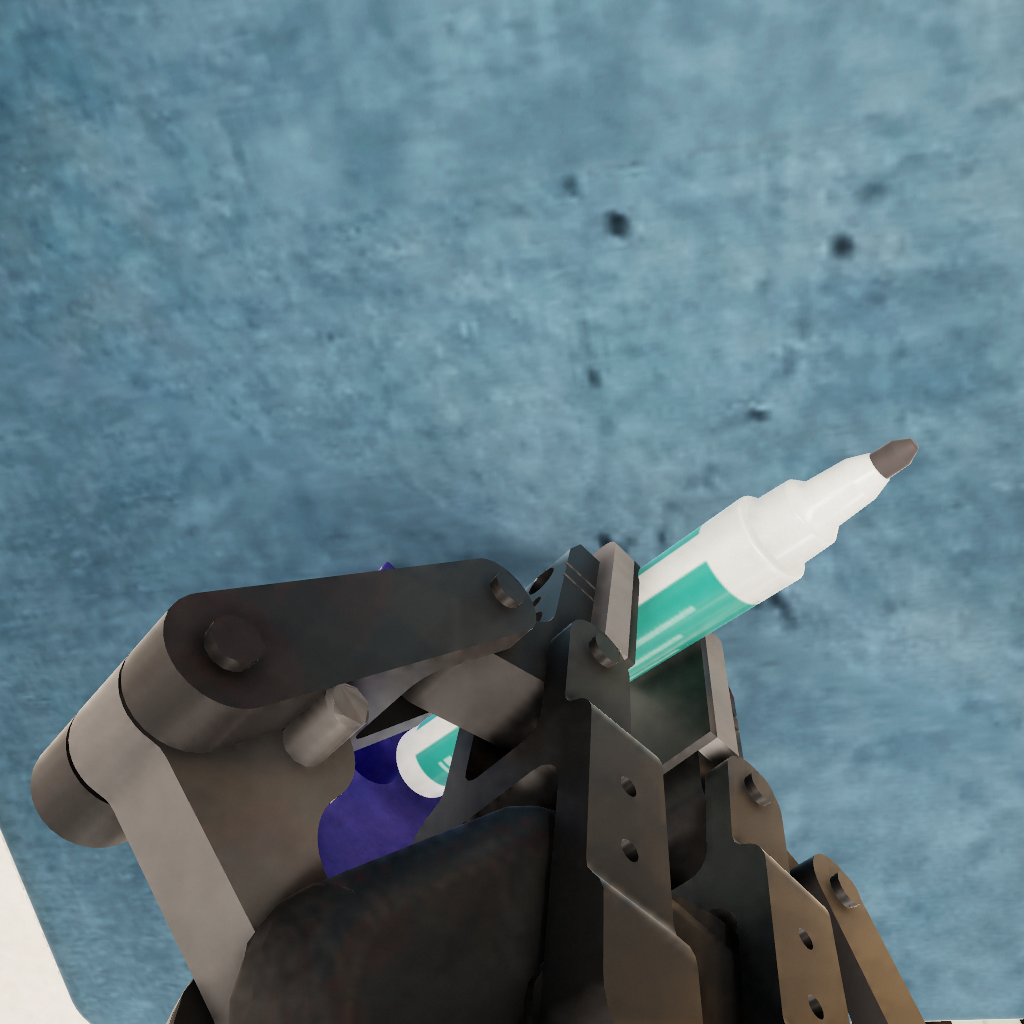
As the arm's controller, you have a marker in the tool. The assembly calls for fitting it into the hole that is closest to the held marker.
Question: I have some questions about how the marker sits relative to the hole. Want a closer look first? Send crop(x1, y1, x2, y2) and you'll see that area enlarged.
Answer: crop(320, 690, 550, 920)
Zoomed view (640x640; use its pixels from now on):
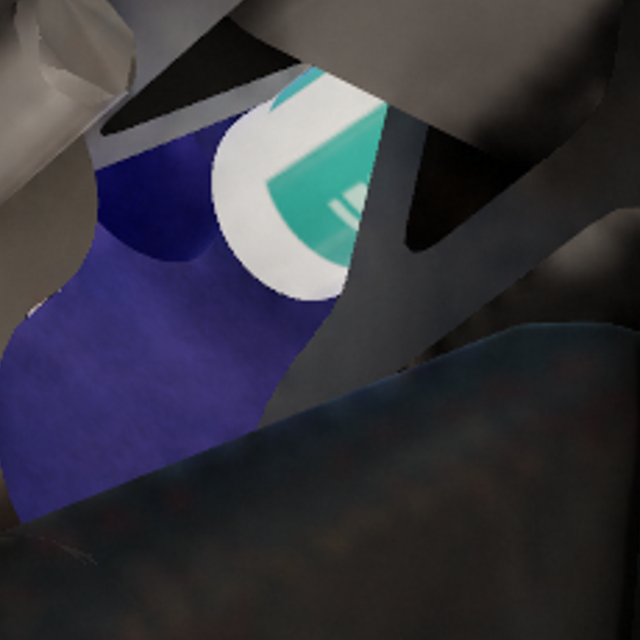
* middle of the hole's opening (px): (140, 169)
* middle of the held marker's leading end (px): (292, 203)
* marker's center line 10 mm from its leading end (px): (361, 159)
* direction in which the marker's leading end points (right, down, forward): [-0.63, 0.54, 0.57]
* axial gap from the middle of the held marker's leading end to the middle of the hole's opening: 11.8 mm
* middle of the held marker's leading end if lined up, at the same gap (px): (226, 93)
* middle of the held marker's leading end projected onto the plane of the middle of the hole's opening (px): (204, 279)
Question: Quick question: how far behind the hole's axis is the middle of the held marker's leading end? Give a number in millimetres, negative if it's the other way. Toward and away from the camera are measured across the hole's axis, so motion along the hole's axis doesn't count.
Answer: -2.8
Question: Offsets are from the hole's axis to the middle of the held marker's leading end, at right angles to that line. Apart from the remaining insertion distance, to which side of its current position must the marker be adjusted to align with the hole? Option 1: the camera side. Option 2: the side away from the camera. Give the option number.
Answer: 2
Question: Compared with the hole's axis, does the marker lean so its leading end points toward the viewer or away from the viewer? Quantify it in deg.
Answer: away, 15 degrees
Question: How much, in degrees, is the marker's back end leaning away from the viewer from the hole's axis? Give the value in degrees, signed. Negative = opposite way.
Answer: -15
